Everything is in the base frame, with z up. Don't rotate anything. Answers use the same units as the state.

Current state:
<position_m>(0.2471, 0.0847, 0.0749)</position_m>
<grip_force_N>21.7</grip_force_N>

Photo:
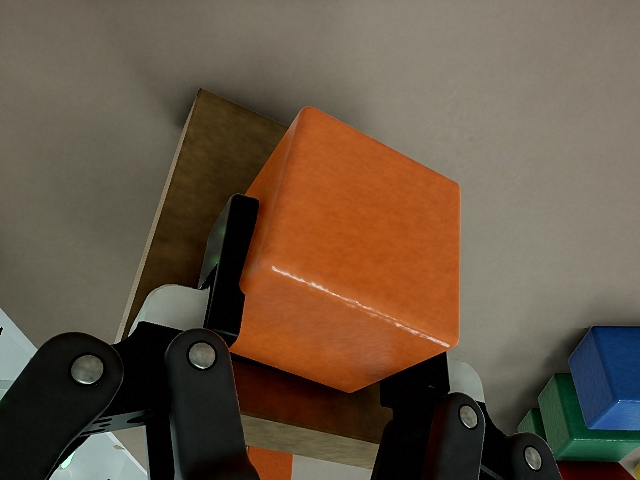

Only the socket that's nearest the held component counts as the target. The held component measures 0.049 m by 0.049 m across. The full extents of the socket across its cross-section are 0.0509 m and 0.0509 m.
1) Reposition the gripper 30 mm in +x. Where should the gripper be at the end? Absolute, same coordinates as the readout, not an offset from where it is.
(0.2771, 0.0847, 0.0749)
